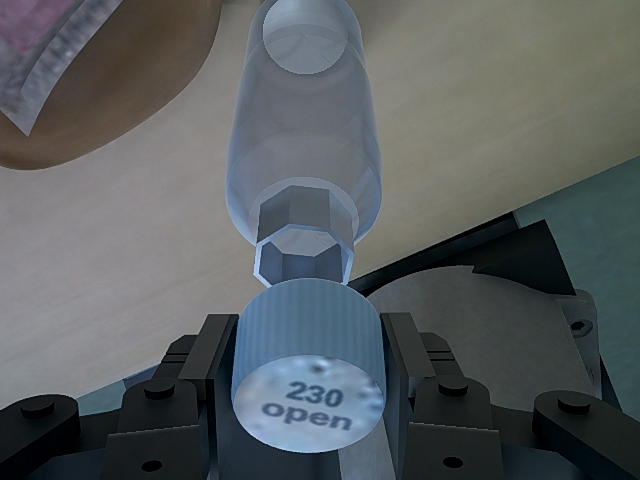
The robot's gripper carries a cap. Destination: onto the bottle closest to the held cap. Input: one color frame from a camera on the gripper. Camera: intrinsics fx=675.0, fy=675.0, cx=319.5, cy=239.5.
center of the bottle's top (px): [303, 264]
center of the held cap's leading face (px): [309, 331]
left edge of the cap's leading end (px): [237, 330]
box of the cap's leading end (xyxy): [237, 276, 382, 380]
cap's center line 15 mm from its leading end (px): [309, 380]
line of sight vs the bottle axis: 40.1 degrees
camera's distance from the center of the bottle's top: 18.5 cm
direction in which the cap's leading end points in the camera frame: [0.00, -0.60, 0.80]
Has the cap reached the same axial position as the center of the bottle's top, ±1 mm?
no
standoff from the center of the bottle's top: 30 mm
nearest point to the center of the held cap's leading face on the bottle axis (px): [302, 346]
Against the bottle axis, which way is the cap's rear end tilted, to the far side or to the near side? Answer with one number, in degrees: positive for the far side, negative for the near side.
-1.1
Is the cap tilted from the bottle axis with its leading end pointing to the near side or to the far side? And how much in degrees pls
1.1 degrees to the far side
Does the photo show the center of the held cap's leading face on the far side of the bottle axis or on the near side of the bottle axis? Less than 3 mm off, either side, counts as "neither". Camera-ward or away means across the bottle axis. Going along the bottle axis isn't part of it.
near side
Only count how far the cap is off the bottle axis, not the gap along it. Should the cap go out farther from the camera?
Yes
